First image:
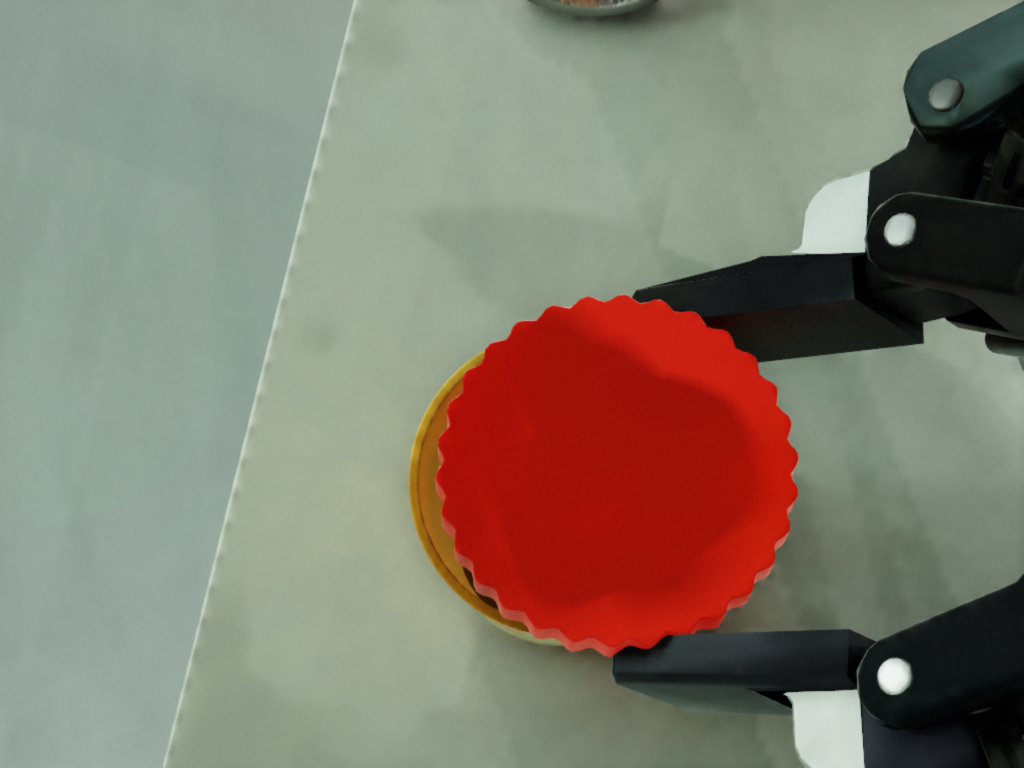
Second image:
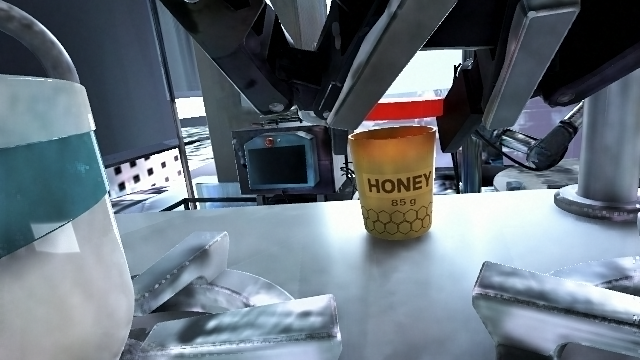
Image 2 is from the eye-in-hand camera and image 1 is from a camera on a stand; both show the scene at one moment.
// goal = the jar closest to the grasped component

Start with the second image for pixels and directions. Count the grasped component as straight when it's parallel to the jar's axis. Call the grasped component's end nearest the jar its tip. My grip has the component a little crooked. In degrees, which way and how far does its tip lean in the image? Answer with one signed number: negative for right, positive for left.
3°

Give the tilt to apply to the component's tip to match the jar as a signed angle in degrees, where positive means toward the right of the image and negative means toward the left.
+3°

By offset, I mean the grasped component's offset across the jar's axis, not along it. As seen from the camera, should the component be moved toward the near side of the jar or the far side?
far

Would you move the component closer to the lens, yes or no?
No

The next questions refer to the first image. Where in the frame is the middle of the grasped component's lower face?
[615, 480]

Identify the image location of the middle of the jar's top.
[564, 480]

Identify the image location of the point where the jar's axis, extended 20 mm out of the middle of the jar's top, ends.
[568, 453]

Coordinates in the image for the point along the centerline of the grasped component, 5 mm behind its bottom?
[616, 471]

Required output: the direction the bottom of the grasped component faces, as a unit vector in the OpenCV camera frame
[0.00, 0.28, 0.96]

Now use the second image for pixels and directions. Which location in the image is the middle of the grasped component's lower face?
[390, 115]

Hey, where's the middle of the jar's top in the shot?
[390, 131]

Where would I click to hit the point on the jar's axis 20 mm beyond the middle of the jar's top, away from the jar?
[388, 92]

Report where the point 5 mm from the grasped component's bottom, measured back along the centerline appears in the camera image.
[390, 105]

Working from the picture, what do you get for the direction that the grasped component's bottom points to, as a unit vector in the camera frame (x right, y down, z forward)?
[0.05, 0.97, 0.25]

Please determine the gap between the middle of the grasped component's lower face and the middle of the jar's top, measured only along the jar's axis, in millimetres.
9 mm

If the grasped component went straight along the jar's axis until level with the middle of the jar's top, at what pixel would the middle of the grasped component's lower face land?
[391, 133]

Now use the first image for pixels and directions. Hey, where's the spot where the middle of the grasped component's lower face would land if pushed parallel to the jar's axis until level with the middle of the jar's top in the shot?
[612, 491]

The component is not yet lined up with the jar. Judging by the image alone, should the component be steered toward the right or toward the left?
Toward the left

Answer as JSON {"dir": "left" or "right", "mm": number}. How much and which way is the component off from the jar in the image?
{"dir": "right", "mm": 7}
